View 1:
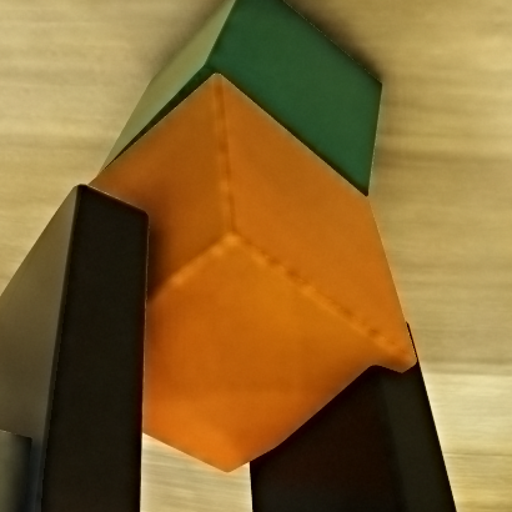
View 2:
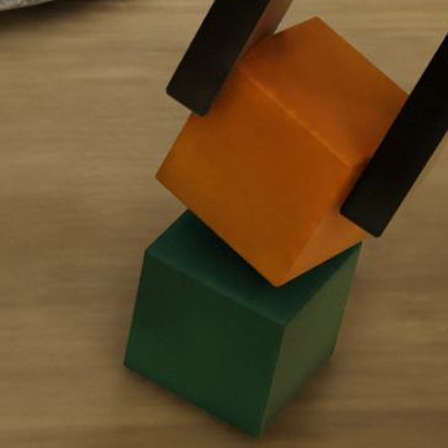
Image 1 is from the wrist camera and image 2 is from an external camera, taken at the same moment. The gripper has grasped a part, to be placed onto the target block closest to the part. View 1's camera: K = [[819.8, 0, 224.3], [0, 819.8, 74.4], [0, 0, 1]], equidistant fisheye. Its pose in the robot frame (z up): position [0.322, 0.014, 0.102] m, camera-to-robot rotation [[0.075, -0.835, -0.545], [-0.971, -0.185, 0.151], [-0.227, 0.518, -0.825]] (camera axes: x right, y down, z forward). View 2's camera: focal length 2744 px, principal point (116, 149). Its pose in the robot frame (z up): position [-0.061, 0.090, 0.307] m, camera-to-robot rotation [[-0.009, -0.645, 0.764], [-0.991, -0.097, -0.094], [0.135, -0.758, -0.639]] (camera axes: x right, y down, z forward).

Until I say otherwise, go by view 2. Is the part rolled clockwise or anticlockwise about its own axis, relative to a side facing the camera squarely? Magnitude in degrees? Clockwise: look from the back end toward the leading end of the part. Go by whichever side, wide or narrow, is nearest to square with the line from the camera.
Clockwise, 19 deg

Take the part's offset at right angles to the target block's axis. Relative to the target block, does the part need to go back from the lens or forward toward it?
Forward toward the lens, 2.2 mm.

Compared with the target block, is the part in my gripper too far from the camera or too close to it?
It's too far from the camera.

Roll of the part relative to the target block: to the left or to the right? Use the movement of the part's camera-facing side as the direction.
Left

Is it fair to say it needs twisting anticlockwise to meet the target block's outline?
Yes

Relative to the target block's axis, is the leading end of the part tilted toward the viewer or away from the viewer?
Toward

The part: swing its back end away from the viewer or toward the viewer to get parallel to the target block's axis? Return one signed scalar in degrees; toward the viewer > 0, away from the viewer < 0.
6

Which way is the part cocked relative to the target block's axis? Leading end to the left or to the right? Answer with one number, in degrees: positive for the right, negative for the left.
-15

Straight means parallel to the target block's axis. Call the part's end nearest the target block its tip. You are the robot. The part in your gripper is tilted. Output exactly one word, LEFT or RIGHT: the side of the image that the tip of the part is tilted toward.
LEFT

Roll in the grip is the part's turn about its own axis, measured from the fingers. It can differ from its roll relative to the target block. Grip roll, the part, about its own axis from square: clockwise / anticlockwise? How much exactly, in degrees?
Clockwise, 13 deg

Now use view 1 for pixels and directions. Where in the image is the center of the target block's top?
(224, 190)

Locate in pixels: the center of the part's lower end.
(216, 204)

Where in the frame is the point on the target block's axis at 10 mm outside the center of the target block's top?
(205, 245)

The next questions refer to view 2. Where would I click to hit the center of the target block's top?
(255, 244)

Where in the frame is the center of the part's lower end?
(260, 209)

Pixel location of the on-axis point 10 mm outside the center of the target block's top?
(266, 196)

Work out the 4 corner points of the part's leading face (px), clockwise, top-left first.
(152, 177), (245, 133), (365, 240), (275, 290)

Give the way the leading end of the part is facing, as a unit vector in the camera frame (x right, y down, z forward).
[-0.41, 0.72, 0.56]

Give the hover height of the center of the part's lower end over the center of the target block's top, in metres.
0.0053 m

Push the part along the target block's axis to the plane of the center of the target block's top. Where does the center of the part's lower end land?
(254, 234)

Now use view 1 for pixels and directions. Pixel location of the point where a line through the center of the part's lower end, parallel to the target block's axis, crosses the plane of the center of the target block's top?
(226, 176)
